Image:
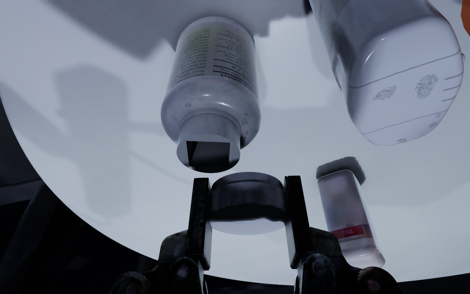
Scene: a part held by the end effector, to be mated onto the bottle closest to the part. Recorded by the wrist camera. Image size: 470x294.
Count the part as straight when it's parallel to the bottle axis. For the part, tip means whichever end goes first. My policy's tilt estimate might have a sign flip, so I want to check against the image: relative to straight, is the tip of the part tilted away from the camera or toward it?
The tip is tilted toward the camera.
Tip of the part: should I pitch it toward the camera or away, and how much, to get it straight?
Away, 3.4°
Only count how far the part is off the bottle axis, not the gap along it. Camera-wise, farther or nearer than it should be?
Farther
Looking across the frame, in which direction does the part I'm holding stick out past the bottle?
To the right.
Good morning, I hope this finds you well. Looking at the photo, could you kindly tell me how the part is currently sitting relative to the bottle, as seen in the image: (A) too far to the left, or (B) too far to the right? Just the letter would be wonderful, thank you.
B
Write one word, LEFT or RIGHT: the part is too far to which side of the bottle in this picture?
RIGHT
